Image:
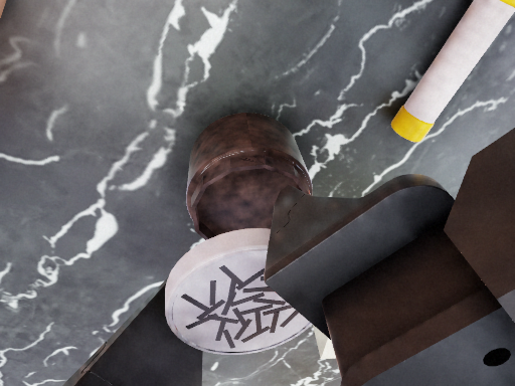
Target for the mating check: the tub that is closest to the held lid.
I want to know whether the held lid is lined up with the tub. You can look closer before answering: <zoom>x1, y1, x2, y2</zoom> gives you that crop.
<zoom>40, 86, 340, 386</zoom>
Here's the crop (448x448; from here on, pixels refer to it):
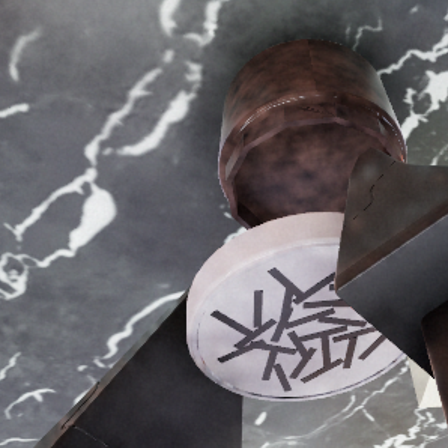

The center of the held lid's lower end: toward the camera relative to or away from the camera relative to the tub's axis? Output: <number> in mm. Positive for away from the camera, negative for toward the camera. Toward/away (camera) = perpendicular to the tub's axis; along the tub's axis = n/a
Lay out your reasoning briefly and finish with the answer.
Leading end at (307, 298), tub at (316, 191)
Gap along the axis ≈ 27.3 mm
Pushed straight on, it lands at (297, 206)
Its miss has a component of 12.8 px away from the camera
Scale that way ≈ 3.12 px/mm
Offset = 12.8 / 3.12 = 4.1 mm
Answer: 4.1
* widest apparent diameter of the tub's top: 179 px
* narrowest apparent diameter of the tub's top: 132 px
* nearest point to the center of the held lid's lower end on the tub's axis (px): (329, 282)
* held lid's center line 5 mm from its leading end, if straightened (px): (309, 319)
